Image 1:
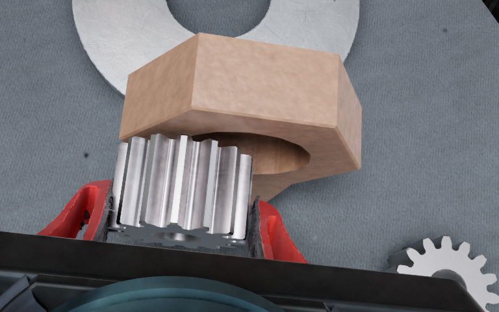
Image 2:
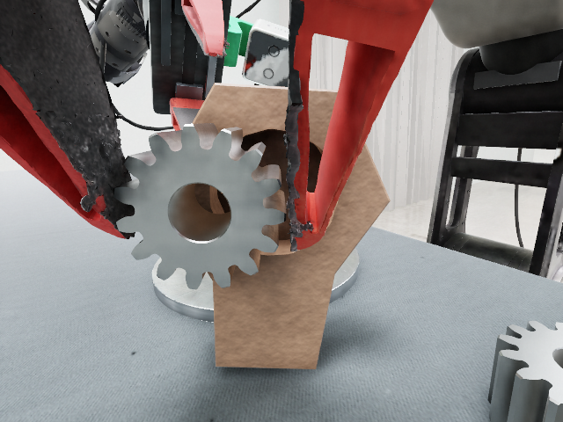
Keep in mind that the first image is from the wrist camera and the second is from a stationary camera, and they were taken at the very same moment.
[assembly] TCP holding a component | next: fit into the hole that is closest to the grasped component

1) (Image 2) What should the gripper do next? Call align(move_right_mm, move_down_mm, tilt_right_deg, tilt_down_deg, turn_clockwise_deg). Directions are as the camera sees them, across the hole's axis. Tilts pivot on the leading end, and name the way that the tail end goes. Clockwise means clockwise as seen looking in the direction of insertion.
align(18.0, 2.2, 0, 0, 0)
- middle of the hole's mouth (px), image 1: (243, 155)
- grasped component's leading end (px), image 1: (186, 156)
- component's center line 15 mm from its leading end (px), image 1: (181, 202)
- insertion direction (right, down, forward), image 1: [0.07, -0.95, 0.30]
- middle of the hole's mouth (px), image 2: (274, 195)
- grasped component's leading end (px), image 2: (218, 191)
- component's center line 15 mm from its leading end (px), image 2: (208, 202)
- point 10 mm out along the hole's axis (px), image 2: (274, 203)
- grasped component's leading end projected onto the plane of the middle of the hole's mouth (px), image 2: (219, 189)
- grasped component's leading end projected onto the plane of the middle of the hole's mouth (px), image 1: (187, 147)
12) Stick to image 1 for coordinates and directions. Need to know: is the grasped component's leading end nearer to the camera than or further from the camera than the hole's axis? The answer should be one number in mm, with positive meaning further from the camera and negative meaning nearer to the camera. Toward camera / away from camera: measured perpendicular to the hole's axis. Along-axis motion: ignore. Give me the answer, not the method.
-3.0
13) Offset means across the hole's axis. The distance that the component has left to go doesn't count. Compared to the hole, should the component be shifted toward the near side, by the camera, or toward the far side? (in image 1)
Toward the far side, 3.0 mm.
